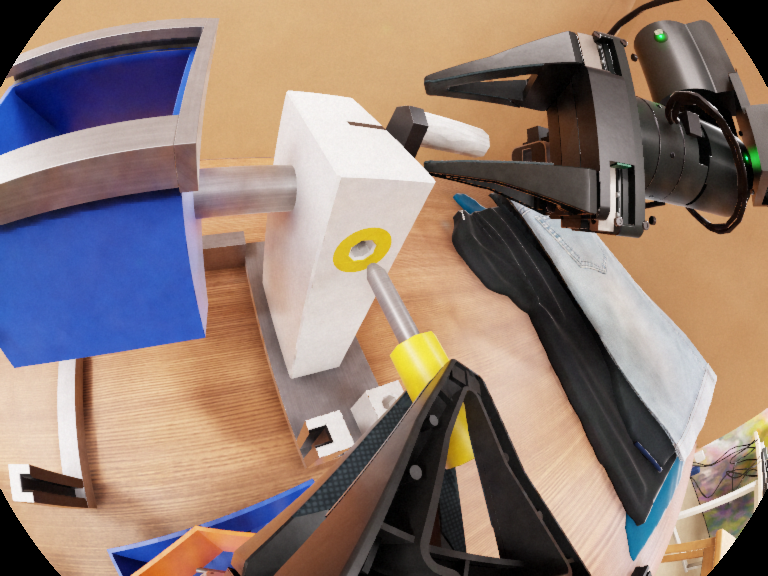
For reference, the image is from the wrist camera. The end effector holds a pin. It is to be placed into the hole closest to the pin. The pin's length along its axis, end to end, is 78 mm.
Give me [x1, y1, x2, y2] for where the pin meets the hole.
[300, 230, 430, 360]
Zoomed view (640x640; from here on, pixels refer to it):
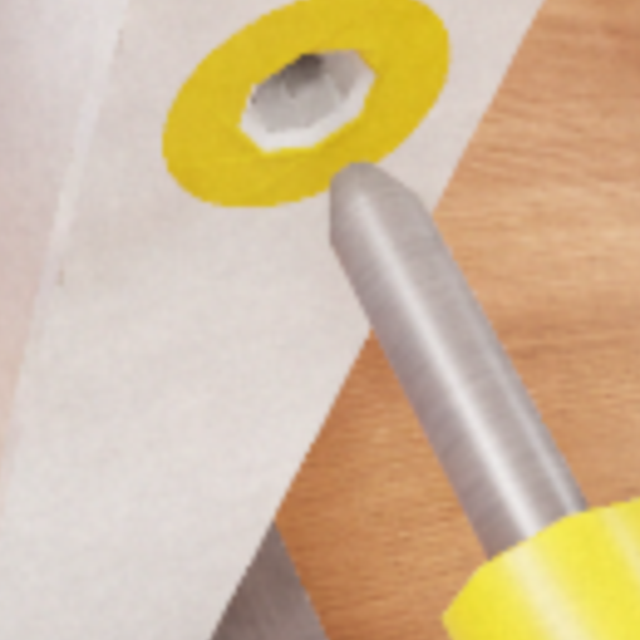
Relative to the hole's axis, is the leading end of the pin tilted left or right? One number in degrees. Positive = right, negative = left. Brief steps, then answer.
Leading end at (352, 176)
30 mm back along its center line: (516, 490)
If it were straight, that would be at (526, 490)
The difference has a component of 8.6 px left
At about 14.24 px/mm, that's 8.6 / 14.24 = 0.6 mm
Its rear end leans asin(0.6 / 30) = 1° that way, so its leading end points right
Answer: 1
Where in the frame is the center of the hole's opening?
(308, 104)
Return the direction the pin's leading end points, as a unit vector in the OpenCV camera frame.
[-0.40, -0.77, 0.50]
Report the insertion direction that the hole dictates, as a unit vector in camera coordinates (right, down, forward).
[-0.43, -0.77, 0.47]
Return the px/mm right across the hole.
12.0
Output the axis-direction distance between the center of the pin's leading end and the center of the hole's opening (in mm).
8.7 mm
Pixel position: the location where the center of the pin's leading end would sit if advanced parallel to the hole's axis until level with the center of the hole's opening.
(309, 99)
